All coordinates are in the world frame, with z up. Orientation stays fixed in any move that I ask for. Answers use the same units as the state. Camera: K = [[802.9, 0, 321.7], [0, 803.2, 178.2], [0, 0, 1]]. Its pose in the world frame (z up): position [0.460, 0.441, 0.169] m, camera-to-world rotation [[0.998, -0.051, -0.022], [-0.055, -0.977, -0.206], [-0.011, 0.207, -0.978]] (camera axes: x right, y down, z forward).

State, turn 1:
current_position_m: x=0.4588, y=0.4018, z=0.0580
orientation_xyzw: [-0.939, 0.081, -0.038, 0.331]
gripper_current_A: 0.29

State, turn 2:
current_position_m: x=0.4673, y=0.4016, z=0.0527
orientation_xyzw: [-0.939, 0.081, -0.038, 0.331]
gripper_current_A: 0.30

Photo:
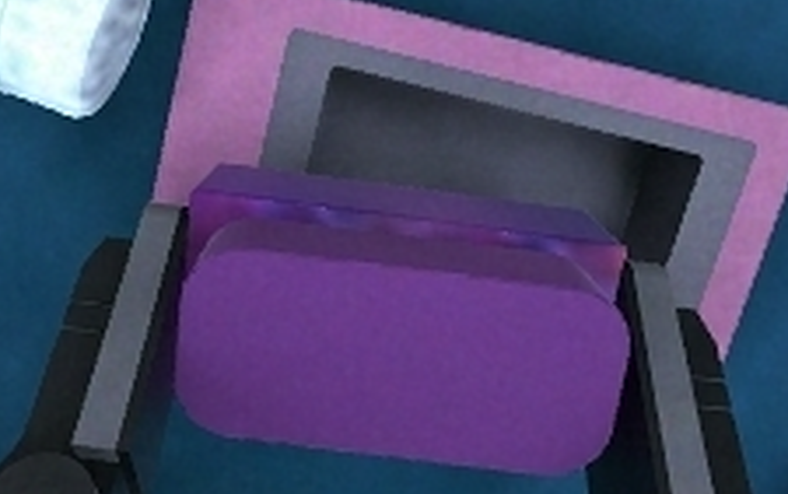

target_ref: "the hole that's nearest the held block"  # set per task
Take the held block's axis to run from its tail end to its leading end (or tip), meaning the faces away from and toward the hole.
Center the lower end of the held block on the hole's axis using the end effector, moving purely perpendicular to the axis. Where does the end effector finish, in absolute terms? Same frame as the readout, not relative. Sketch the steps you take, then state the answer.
Now at x=0.4673, y=0.4016, z=0.0527
Move by x=0.0194, y=0.0074, z=0.0000
x: 0.4673 + 0.0194 = 0.4867
y: 0.4016 + 0.0074 = 0.4090
z: 0.0527 + 0.0000 = 0.0527
=> x=0.4867, y=0.4090, z=0.0527

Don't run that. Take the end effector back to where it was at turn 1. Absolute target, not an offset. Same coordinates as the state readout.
x=0.4588, y=0.4018, z=0.0580
